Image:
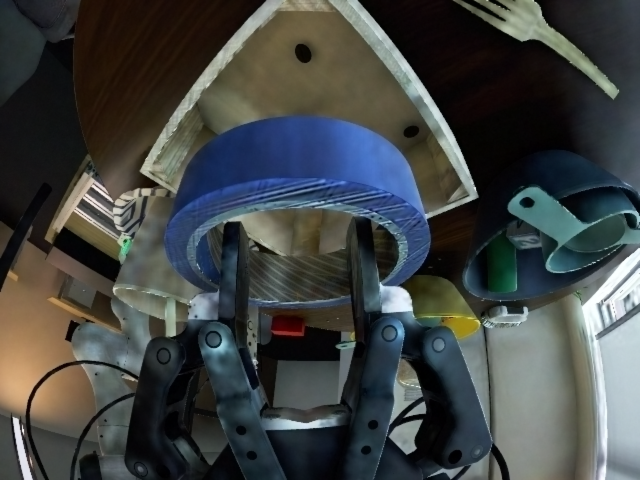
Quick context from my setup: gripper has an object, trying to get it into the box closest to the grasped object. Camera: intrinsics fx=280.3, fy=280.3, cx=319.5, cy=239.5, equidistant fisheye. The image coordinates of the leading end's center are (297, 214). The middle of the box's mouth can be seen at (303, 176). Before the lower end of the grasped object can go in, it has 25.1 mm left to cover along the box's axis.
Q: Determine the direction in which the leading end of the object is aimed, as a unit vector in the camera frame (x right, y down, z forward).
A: [-0.05, -0.86, 0.51]
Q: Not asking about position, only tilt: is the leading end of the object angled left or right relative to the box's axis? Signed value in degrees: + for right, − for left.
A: -7
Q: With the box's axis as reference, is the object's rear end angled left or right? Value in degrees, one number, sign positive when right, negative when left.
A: 7
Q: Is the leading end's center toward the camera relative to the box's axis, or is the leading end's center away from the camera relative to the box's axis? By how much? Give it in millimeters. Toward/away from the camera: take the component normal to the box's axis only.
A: Toward, 2.2 mm
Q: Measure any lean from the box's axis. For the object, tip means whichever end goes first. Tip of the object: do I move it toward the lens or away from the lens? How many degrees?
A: Away from the lens, 2°
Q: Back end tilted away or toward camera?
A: away
